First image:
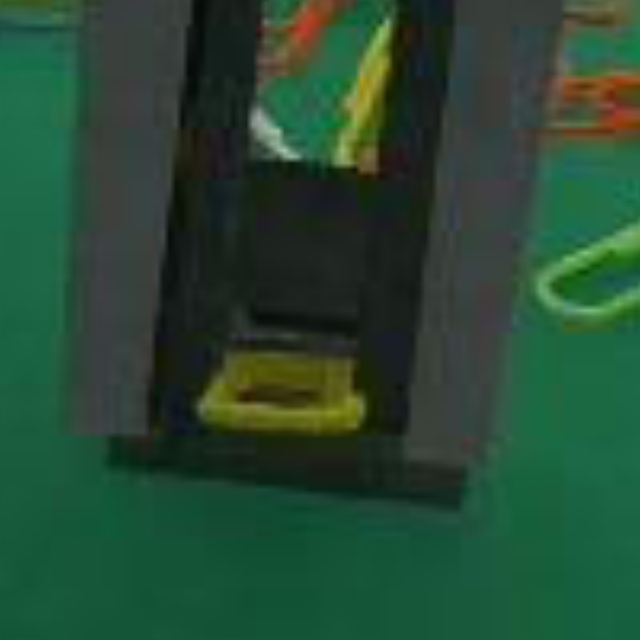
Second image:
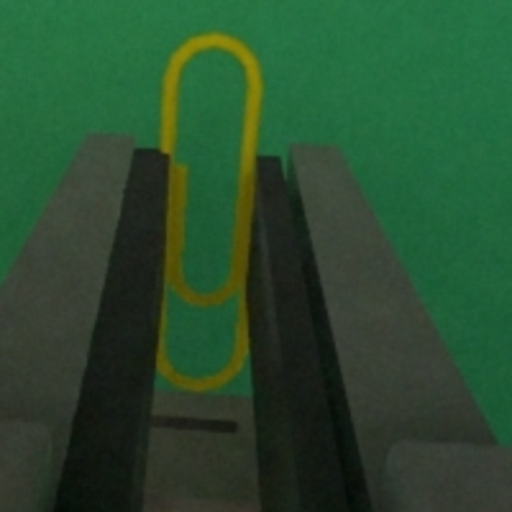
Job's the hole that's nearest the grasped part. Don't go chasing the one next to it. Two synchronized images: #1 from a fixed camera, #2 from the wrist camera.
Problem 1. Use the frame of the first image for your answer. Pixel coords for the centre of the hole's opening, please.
[315, 329]

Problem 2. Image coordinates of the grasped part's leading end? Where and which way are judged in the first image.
[300, 364]

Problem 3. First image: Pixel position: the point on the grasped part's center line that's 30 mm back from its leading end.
[268, 413]

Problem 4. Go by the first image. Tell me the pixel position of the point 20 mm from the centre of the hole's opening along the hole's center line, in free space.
[299, 347]

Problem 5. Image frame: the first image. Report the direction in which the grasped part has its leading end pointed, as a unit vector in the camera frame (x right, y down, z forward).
[-0.14, -0.03, 0.99]

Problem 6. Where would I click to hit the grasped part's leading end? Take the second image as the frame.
[196, 391]

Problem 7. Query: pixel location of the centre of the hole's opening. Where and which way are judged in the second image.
[188, 423]

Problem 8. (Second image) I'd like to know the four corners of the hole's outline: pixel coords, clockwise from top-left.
[136, 413], [240, 421], [241, 433], [134, 425]

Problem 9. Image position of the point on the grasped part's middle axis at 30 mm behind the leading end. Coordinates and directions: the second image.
[220, 67]

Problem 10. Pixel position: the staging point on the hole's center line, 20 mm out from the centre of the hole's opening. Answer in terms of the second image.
[202, 220]

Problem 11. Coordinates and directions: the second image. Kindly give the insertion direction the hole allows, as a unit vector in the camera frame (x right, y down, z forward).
[-0.06, 0.92, 0.39]

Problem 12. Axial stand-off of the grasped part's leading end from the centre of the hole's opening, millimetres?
2.1 mm

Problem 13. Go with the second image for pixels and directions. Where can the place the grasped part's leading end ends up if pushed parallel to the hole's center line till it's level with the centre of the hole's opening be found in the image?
[194, 410]

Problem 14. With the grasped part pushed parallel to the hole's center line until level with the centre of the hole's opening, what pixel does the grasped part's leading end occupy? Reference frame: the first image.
[301, 362]

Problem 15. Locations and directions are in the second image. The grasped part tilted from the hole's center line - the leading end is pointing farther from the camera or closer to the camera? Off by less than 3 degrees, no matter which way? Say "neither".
neither

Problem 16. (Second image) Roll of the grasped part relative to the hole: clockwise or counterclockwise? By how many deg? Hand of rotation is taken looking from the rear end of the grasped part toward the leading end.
counterclockwise, 3.4 degrees

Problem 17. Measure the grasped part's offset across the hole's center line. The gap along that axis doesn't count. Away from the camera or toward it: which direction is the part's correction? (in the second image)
Toward the camera.

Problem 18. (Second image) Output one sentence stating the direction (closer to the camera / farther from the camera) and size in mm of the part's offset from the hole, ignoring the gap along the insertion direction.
The part is 2.0 mm farther from the camera.

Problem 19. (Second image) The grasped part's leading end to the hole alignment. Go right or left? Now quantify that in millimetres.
left, 0.5 mm

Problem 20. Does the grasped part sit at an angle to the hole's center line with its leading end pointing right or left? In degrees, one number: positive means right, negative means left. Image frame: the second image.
-0.1
